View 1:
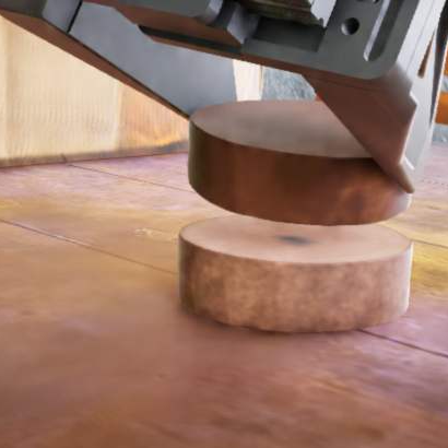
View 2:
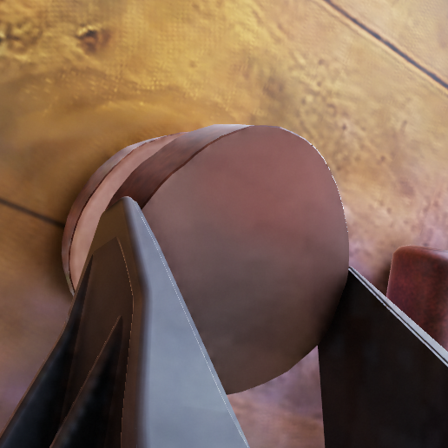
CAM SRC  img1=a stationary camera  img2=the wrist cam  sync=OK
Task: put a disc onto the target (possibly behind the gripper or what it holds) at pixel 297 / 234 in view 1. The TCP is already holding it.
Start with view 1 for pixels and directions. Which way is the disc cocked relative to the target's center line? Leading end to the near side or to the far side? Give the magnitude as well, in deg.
Far side, 8 deg
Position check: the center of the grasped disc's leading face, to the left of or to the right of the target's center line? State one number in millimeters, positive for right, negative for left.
1
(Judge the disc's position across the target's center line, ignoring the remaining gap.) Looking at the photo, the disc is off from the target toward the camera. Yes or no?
No
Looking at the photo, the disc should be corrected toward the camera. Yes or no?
Yes
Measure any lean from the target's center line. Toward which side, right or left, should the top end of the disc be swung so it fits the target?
left
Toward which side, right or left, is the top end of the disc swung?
right
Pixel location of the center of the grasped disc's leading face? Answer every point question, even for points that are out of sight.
x=301, y=185
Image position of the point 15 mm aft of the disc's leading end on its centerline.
x=306, y=136
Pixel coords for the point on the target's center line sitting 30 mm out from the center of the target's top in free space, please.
x=302, y=133
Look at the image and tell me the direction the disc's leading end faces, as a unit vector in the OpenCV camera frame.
[-0.10, 0.93, 0.36]
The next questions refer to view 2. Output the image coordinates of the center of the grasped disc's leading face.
x=209, y=249
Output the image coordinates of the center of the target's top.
x=189, y=246
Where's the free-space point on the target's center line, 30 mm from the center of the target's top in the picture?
x=232, y=261
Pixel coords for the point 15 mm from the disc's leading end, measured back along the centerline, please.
x=237, y=265
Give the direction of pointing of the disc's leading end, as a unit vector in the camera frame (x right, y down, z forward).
[-0.46, -0.22, 0.86]
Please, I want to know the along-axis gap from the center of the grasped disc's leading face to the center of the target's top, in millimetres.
15 mm
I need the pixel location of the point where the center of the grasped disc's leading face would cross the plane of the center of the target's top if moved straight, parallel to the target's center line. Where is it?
x=190, y=243
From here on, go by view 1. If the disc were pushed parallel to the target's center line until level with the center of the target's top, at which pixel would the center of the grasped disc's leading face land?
x=298, y=234
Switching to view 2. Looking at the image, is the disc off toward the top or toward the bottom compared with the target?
It's off toward the top of the image.
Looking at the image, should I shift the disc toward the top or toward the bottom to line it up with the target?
Shift it toward the bottom of the image.
